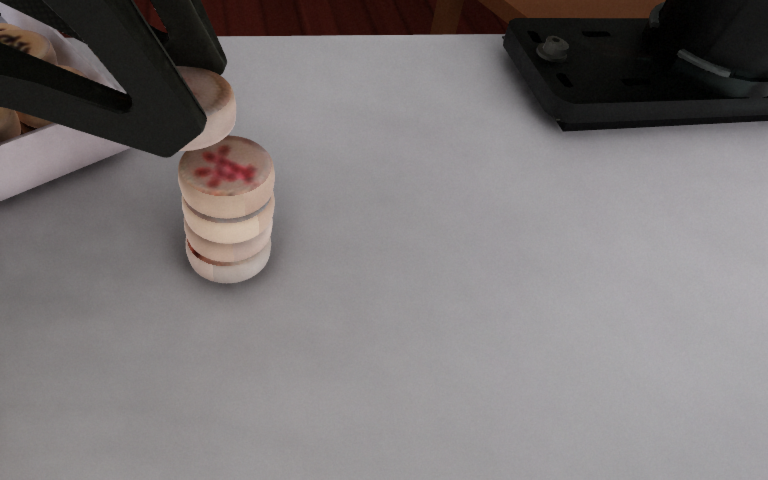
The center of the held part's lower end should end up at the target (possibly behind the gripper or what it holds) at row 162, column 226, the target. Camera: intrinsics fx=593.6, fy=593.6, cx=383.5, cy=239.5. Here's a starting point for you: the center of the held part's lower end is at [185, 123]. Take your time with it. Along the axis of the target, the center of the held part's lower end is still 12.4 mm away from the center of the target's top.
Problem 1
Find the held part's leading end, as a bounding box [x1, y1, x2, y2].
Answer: [132, 95, 235, 154]
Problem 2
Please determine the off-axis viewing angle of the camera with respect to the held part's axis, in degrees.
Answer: 55°
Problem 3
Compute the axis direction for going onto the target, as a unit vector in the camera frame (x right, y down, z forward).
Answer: [-0.13, 0.65, 0.75]
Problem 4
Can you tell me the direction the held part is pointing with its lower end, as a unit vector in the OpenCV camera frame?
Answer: [-0.11, 0.69, 0.72]
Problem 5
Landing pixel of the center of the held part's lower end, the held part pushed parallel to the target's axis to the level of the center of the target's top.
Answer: [190, 158]
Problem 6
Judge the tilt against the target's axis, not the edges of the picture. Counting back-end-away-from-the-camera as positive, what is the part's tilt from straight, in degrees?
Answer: 3 degrees
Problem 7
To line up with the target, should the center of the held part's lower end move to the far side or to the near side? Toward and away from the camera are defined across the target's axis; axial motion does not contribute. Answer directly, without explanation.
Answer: near side
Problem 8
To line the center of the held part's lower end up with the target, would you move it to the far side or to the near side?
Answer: near side
